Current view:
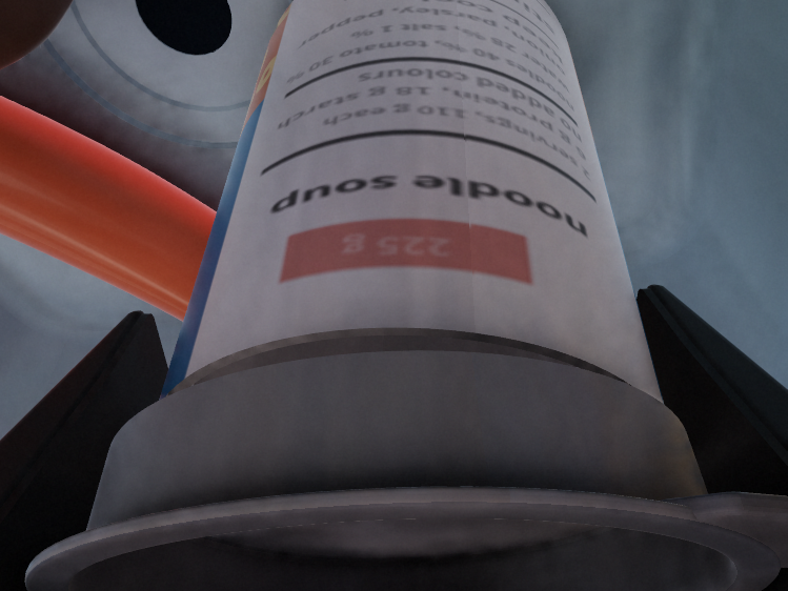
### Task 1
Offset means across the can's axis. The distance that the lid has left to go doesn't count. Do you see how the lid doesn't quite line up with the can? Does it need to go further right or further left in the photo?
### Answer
It needs to go further right.
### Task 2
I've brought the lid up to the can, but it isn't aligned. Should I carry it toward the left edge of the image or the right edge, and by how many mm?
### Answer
The right edge, 1.0 mm
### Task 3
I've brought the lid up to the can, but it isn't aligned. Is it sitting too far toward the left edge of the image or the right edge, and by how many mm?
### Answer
The left edge, 1.0 mm
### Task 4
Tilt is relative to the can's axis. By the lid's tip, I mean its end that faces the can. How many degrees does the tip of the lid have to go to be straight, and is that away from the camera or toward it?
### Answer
4°, away from the camera
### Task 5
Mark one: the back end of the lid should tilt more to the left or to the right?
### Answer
left
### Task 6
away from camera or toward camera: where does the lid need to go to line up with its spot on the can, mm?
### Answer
away from camera, 8.8 mm
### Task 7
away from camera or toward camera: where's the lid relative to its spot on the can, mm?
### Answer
toward camera, 8.8 mm
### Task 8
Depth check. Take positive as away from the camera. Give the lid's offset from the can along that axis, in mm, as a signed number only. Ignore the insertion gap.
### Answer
-8.8
